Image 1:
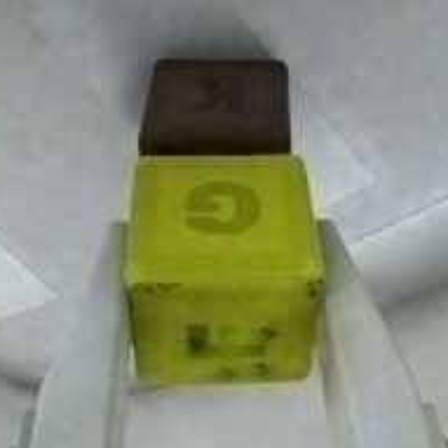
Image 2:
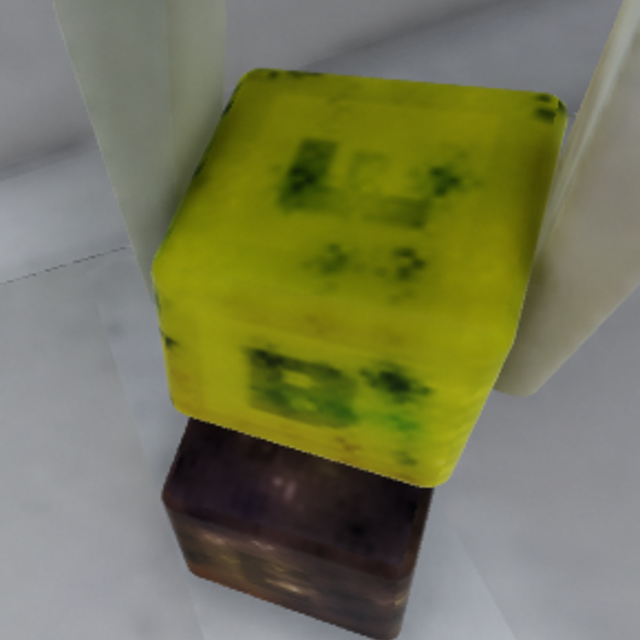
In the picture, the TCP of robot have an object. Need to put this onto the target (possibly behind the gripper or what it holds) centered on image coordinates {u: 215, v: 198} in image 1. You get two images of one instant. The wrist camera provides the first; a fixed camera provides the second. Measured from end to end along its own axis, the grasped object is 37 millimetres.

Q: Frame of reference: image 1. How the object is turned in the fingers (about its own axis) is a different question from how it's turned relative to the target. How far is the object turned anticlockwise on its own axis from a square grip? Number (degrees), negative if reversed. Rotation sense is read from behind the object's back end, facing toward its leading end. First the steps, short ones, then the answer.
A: Across its leading end, its midline runs from x=140, y=211 to x=298, y=209
Square in the fingers, that would run from x=140, y=211 to x=298, y=210
So it's rolled about 1° anticlockwise
Answer: +1
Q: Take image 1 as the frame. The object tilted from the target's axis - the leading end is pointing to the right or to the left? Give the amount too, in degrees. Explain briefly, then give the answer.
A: Leading end at x=219, y=211
30 mm back along its center line: x=223, y=313
If it were straight, that would be at x=212, y=314
The difference has a component of 10.8 px to the right
At about 5.06 px/mm, that's 10.8 / 5.06 = 2.1 mm
Its back end leans asin(2.1 / 30) = 4° that way, so its leading end points to the left
Answer: Left, 4°
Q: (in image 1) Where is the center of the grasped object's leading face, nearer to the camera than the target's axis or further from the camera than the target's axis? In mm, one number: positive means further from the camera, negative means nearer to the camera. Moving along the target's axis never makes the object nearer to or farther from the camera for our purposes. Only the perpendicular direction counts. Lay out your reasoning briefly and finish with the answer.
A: Image 1: leading end at x=219, y=211, target at x=215, y=198
Image 2: leading end at x=330, y=350, target at x=305, y=431
Let g be the gap along the axis, d the offset away from image 1's camera, and s the offset to the right in image 1
s ≈ 1.2 mm
In image 1 it looks 3.1 mm out along the axis: 0.69 g + 0.73 d = 3.1
In image 2 it looks 11.9 mm out along the axis: 0.46 g - 0.83 d - 0.31 s = 11.9
Solving: g = 12.7 mm, d = -7.8 mm
Answer: -7.8
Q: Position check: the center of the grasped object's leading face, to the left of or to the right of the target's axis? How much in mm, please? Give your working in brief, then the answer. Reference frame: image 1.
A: Leading end at x=219, y=211, target at x=215, y=198
Gap along the axis ≈ 12.6 mm
Pushed straight on, it lands at x=221, y=175
Its miss has a component of 5.1 px to the right
Scale that way ≈ 4.14 px/mm
Offset = 5.1 / 4.14 = 1.2 mm
Answer: Right, 1.2 mm
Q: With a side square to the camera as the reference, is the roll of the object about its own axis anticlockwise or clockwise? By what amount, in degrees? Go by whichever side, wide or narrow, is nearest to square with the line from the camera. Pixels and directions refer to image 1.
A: Clockwise, 2°
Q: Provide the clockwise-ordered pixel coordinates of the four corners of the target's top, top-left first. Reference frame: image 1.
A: x=138, y=141, x=289, y=144, x=284, y=247, x=148, y=244
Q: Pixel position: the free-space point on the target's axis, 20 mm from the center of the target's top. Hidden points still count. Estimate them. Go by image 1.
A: x=210, y=257
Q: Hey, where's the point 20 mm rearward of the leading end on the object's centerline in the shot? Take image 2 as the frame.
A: x=342, y=267
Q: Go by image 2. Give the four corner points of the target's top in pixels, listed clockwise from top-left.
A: x=226, y=320, x=458, y=363, x=406, y=574, x=158, y=496
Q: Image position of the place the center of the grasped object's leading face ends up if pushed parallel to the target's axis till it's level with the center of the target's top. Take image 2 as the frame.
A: x=330, y=393
